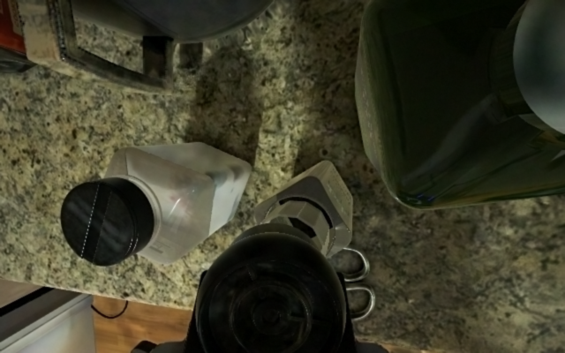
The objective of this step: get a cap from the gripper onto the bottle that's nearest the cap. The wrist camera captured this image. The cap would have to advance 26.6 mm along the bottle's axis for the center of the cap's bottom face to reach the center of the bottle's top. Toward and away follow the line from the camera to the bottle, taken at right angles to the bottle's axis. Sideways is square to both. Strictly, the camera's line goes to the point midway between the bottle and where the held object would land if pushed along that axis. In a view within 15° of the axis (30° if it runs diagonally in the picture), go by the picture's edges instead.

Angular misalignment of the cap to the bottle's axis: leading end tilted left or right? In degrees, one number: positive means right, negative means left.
-11
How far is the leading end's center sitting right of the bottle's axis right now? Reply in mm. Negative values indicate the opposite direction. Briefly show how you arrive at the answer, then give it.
Leading end at (273, 273), bottle at (286, 250)
Gap along the axis ≈ 26.6 mm
Pushed straight on, it lands at (286, 250)
Its miss has a component of 0.6 px left
Scale that way ≈ 1.86 px/mm
Offset = 0.6 / 1.86 = 0.3 mm
Answer: -0.3
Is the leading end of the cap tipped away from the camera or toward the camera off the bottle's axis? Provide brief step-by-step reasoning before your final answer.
Leading end at (273, 273)
30 mm back along its center line: (271, 309)
If it were straight, that would be at (251, 311)
The difference has a component of 10.4 px toward the camera
At about 2.43 px/mm, that's 10.4 / 2.43 = 4.3 mm
Its back end leans asin(4.3 / 30) = 8° that way, so its leading end points away from the camera
Answer: away
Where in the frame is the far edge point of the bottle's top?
(270, 280)
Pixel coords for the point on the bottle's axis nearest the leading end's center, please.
(274, 273)
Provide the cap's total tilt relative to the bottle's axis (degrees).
14 degrees
